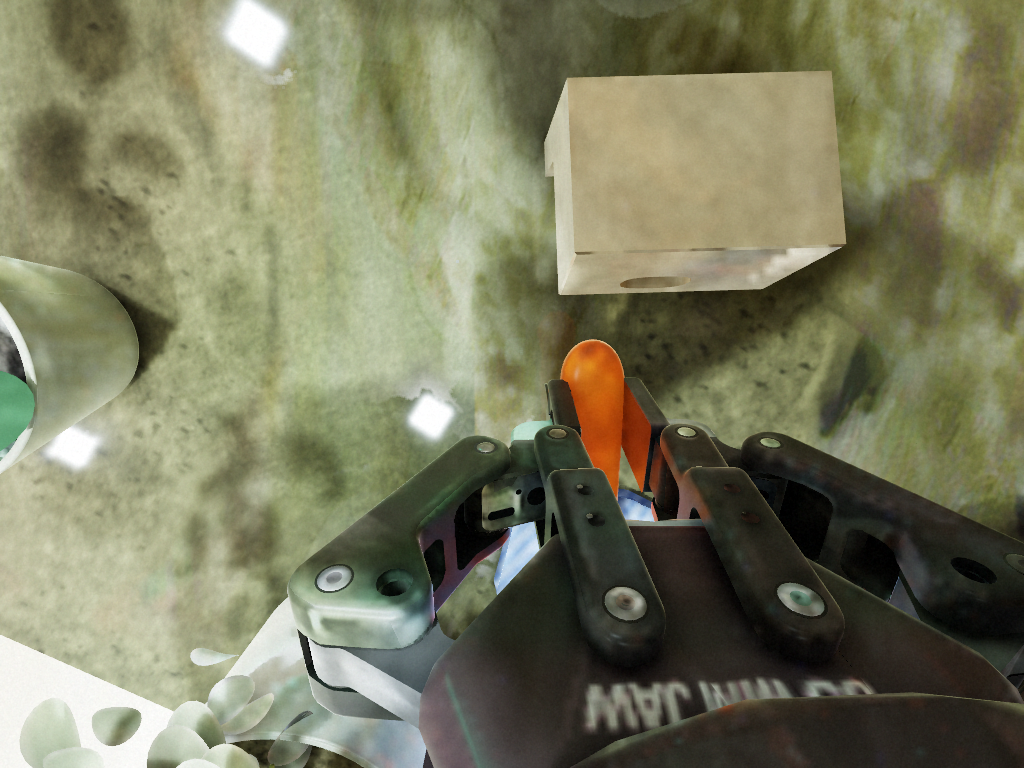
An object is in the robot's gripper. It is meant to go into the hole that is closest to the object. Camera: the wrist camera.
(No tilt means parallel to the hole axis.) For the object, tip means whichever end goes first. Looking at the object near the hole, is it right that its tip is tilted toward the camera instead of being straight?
Yes
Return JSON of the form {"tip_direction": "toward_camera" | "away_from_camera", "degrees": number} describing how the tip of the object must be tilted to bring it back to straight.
{"tip_direction": "away_from_camera", "degrees": 5}
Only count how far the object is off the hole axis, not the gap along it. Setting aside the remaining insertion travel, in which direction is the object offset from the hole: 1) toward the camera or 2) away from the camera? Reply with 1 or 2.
2
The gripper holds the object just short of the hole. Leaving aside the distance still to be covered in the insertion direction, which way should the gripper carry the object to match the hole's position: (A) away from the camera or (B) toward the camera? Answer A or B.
B
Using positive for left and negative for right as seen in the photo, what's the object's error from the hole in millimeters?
+21 mm
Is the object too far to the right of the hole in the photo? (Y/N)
N
